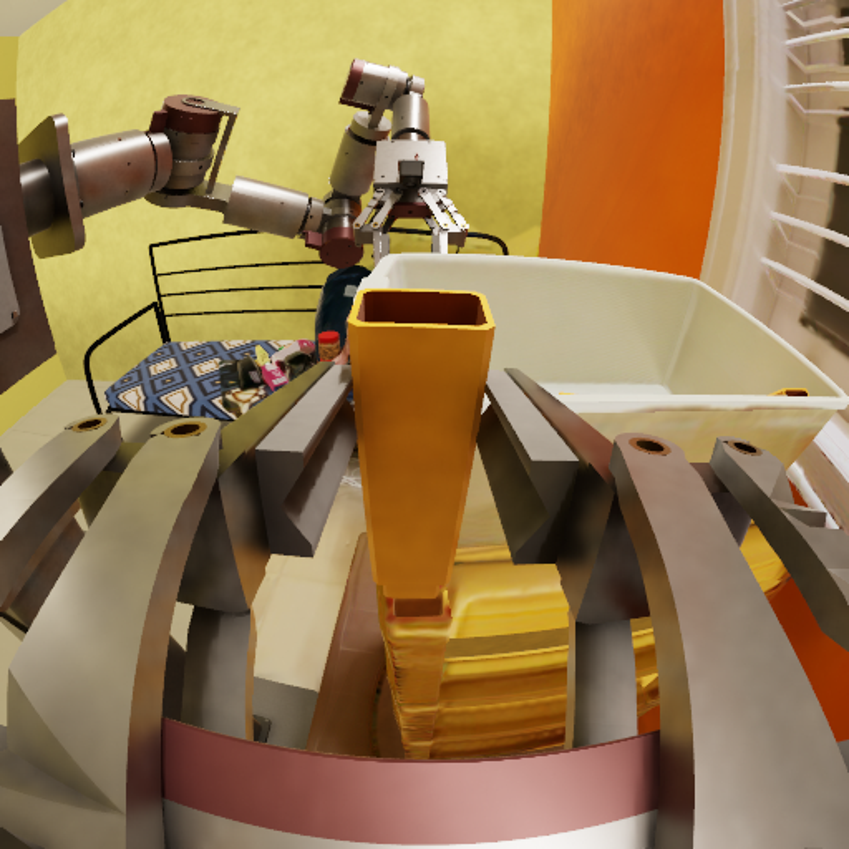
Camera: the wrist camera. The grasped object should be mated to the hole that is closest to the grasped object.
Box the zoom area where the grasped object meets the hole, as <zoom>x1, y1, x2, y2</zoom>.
<zoom>230, 370, 570, 710</zoom>
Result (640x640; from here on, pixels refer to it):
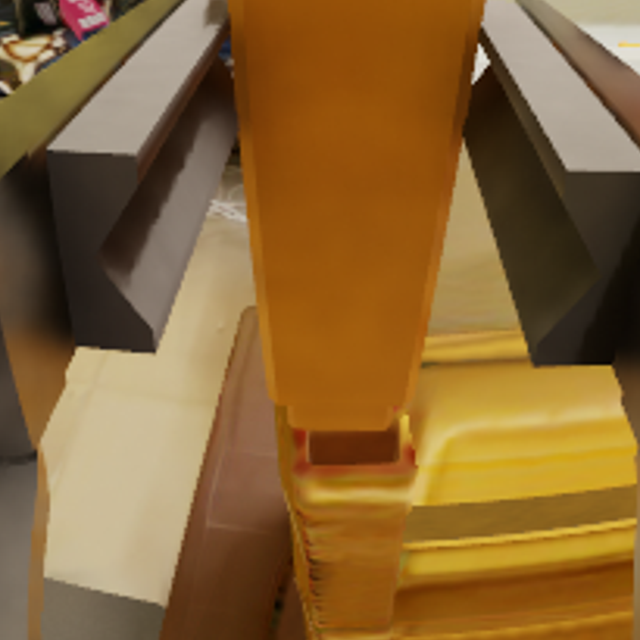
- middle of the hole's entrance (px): (353, 440)
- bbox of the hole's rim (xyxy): [306, 414, 402, 466]
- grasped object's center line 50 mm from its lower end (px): (343, 294)
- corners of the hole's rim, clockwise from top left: (306, 417), (398, 414), (402, 463), (306, 466)
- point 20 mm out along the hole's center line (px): (354, 403)
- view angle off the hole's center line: 31°
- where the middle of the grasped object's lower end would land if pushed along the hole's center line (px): (340, 459)
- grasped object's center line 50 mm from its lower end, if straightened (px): (339, 271)
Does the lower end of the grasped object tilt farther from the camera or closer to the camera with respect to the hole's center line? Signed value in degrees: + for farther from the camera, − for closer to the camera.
7
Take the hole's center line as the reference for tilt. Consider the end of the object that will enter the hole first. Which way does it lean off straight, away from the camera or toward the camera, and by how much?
Away from the camera, 7°
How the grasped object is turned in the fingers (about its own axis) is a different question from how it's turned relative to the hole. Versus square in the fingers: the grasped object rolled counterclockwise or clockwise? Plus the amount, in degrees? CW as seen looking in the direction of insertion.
counterclockwise, 1°
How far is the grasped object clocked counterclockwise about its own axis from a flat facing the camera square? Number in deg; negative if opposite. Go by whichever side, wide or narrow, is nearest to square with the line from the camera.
1
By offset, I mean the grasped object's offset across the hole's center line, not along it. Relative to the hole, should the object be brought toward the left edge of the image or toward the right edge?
It should be brought toward the right edge.
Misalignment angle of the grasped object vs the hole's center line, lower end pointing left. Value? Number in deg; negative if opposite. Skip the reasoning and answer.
1
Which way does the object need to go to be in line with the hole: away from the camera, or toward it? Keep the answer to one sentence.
It needs to go away from the camera.
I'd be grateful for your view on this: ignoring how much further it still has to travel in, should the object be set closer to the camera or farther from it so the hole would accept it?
farther
